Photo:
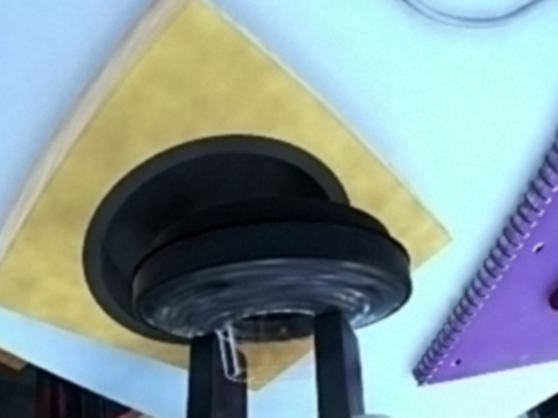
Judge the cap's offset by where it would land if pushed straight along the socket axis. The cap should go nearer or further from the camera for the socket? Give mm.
Further, 8.8 mm.
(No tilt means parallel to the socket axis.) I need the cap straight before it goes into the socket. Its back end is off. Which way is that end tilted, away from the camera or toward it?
Away from the camera.
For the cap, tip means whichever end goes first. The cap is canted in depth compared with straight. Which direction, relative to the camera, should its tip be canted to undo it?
Away from the camera
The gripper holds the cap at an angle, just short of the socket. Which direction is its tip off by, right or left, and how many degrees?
Right, 14 degrees
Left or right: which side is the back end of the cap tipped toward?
Left
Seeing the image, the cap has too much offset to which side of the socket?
The right
